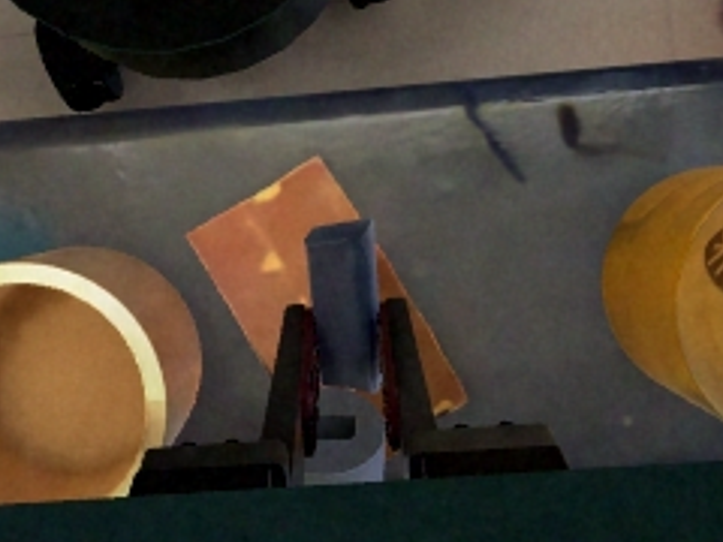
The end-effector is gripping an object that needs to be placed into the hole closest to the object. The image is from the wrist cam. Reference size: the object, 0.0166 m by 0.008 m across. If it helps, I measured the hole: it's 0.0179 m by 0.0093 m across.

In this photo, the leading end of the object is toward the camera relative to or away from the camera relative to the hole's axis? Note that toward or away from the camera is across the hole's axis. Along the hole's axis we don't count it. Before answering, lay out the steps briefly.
Leading end at (350, 383), hole at (325, 427)
Gap along the axis ≈ 21.4 mm
Pushed straight in, it lands at (349, 439)
Its miss has a component of 12.2 px toward the camera
Scale that way ≈ 2.58 px/mm
Offset = 12.2 / 2.58 = 4.7 mm
Final answer: toward

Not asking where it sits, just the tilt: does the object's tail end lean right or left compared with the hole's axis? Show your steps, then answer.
Leading end at (350, 383)
50 mm back along its center line: (337, 229)
If it were straight, that would be at (353, 228)
The difference has a component of 16.1 px left
At about 4.03 px/mm, that's 16.1 / 4.03 = 4.0 mm
Its tail end leans asin(4.0 / 50) = 5° that way, so its leading end points right
Final answer: left

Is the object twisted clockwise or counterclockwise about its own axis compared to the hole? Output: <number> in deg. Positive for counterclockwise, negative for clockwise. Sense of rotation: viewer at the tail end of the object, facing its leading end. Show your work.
Across its leading end, its midline runs from (322, 378) to (379, 388)
Matched to the hole, that would run from (321, 385) to (380, 381)
So it's rolled about 19° clockwise
Final answer: -19

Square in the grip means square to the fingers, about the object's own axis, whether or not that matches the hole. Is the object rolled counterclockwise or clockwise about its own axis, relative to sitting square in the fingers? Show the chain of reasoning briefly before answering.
Across its leading end, its midline runs from (322, 378) to (379, 388)
Square in the fingers, that would run from (321, 385) to (380, 381)
So it's rolled about 19° clockwise
Final answer: clockwise

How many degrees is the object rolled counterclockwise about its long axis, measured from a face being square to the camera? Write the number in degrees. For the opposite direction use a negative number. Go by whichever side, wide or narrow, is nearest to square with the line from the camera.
-21
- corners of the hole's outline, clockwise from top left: (296, 415), (355, 415), (356, 439), (295, 439)
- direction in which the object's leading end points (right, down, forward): [0.08, 0.89, 0.45]
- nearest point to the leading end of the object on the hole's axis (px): (325, 371)
